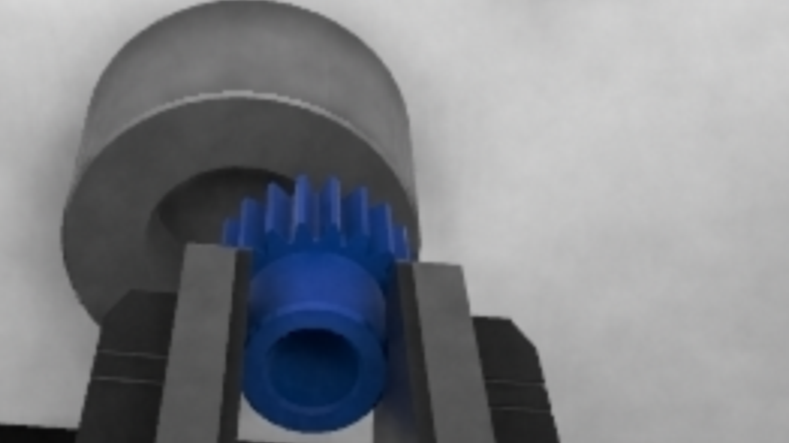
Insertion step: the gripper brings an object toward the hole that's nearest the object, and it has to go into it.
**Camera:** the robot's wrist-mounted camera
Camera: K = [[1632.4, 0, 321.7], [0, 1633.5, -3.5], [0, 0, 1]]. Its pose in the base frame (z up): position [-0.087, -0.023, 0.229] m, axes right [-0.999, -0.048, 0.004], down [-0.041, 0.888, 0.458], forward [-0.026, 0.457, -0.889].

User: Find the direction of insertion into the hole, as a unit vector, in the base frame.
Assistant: [0.00, 0.00, -1.00]
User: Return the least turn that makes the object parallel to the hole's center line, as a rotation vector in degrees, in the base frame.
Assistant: [-6, 0, 0]
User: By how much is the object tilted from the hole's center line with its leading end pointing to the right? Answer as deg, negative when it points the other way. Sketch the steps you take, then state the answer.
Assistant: Leading end at (313, 264)
20 mm back along its center line: (313, 366)
If it were straight, that would be at (313, 383)
The difference has a component of 0.5 px to the left
At about 9.88 px/mm, that's 0.5 / 9.88 = 0.1 mm
Its rear end leans asin(0.1 / 20) = 0° that way
So: 0
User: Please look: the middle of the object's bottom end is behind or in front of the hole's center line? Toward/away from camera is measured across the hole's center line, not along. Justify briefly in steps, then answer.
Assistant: Leading end at (313, 264), hole at (241, 249)
Gap along the axis ≈ 13.1 mm
Pushed straight in, it lands at (313, 198)
Its miss has a component of 52.7 px toward the viewer
Scale that way ≈ 6.86 px/mm
Offset = 52.7 / 6.86 = 7.7 mm
So: In front
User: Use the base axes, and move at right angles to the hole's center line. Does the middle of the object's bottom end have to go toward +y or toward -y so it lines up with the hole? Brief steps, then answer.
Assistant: Move to the right ≈ -8.5 mm, along [-1.00, -0.01, 0.00]
Move away from the viewer ≈ 7.7 mm, along [-0.01, 1.00, 0.00]
y: -8.5 × -0.01 + 7.7 × 1.0 = 7.8 mm
So: +y
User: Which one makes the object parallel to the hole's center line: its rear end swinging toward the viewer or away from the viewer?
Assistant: Away
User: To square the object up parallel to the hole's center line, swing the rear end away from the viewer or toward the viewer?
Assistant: Away
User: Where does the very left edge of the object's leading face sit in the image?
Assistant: (213, 261)
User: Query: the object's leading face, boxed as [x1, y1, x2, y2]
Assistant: [214, 176, 412, 349]
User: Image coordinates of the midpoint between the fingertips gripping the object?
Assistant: (315, 372)
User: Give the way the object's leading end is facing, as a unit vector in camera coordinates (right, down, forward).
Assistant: [-0.01, -0.36, 0.93]
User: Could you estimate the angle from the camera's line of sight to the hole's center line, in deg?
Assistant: 36°
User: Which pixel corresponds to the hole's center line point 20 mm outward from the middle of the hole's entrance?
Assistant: (233, 356)
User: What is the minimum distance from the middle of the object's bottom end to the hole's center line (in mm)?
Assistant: 11.4 mm
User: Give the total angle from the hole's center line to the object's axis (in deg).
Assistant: 6°
